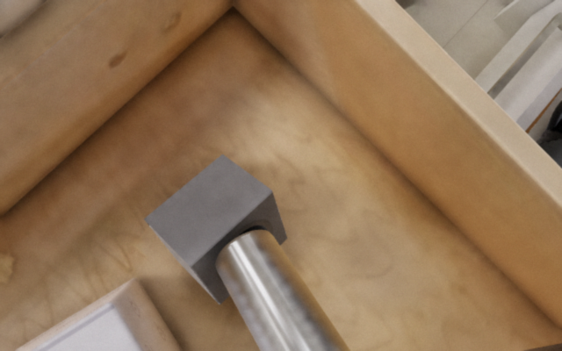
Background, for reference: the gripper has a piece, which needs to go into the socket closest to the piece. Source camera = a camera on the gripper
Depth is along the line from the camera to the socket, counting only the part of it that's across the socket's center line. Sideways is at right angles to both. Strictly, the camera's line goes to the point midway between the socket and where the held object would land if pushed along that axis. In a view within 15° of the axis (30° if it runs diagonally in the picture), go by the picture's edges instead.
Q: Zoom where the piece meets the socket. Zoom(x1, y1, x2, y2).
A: zoom(140, 81, 410, 351)
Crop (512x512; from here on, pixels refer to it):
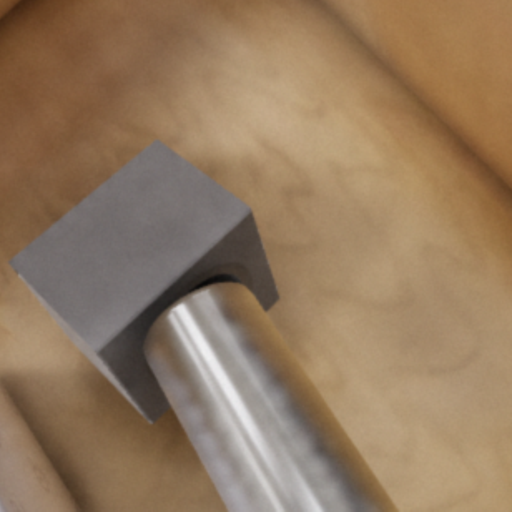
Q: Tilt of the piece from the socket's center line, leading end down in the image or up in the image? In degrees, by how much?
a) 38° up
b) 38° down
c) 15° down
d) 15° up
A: d
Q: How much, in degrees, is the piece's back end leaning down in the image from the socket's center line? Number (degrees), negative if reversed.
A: 15
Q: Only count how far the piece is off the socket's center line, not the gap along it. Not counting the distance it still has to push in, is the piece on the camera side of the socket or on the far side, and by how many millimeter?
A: On the camera side, 13.2 mm.
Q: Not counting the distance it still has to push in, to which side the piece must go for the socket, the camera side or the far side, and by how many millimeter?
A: To the far side, 13.2 mm.
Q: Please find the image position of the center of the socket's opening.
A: x=200, y=322
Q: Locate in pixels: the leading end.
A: x=196, y=319
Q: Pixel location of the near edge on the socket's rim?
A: x=178, y=302
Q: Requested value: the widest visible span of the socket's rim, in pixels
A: 118 px
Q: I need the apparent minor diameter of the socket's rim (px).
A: 57 px
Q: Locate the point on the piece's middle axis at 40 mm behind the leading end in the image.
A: x=296, y=484
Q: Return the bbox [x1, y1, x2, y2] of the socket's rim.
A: [154, 273, 243, 370]
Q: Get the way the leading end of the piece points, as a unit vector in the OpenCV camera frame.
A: [-0.51, -0.67, 0.54]
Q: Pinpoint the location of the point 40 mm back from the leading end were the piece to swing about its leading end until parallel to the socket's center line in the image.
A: x=336, y=444
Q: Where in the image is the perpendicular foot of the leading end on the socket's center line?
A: x=218, y=338
